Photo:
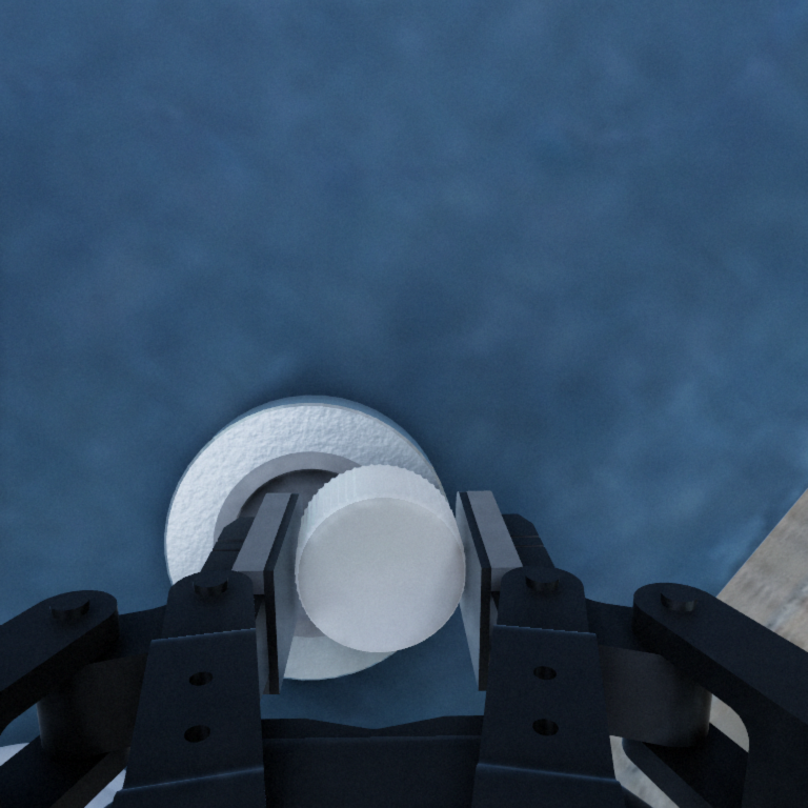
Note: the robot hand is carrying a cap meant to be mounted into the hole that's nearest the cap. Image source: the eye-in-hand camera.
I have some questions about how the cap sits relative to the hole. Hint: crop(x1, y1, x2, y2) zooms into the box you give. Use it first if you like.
crop(160, 250, 590, 680)
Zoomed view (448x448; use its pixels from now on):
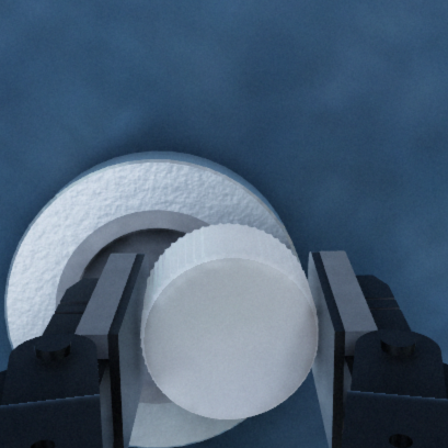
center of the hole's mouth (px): (157, 308)
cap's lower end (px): (227, 302)
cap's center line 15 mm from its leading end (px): (230, 334)
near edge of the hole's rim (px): (159, 228)
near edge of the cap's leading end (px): (230, 222)
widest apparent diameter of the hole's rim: 166 px
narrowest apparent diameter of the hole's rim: 158 px
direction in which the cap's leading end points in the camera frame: [-0.07, -0.21, 0.97]
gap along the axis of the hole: 18.4 mm
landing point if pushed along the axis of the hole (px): (223, 275)
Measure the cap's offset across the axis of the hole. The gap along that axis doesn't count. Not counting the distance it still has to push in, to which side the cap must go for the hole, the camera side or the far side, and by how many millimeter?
To the far side, 7.8 mm.
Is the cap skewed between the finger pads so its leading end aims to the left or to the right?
left
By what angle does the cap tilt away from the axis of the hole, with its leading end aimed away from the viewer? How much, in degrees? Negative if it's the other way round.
-4
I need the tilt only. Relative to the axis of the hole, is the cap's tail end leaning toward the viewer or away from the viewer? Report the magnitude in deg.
away, 4 deg
